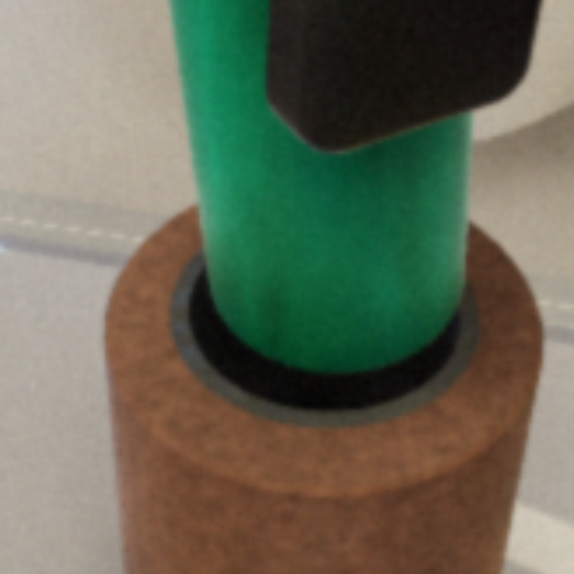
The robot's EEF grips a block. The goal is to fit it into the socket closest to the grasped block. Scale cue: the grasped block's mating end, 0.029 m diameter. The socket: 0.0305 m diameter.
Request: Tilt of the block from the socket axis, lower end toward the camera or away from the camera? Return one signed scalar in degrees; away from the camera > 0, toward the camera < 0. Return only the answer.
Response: 4.8

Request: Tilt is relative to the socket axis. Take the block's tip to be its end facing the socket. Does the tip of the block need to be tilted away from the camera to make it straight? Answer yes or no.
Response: no

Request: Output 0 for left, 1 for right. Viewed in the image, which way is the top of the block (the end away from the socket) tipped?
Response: 0

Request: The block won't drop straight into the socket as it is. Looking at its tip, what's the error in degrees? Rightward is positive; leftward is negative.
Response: +3.2°

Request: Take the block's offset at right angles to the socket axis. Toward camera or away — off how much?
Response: 1.8 mm away from the camera.
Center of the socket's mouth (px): [325, 303]
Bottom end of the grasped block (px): [336, 273]
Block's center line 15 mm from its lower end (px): [334, 171]
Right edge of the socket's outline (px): [461, 311]
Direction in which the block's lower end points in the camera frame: [0.01, 0.84, 0.55]
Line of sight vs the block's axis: 43.9°
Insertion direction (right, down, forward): [-0.05, 0.88, 0.48]
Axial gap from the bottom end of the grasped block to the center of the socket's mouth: 2.9 mm
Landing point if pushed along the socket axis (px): [335, 293]
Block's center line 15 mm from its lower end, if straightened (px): [342, 164]
